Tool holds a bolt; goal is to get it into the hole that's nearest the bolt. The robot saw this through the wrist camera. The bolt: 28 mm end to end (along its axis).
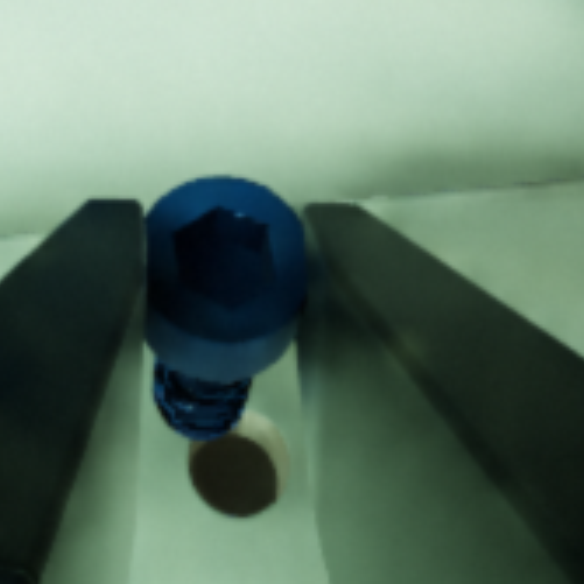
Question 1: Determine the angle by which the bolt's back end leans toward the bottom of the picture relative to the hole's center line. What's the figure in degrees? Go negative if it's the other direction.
-9

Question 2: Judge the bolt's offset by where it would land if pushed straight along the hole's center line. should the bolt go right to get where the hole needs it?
yes

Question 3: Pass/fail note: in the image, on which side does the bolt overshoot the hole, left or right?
Left

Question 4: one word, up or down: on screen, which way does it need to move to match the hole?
down

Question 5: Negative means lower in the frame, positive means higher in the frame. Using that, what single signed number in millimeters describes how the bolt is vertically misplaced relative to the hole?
+4.1 mm

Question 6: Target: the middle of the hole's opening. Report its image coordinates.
(239,462)

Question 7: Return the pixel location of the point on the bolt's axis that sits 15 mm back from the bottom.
(211,326)

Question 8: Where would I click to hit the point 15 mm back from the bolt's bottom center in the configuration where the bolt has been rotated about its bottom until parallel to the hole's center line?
(205,356)

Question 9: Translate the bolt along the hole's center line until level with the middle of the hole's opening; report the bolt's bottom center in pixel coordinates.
(196,414)
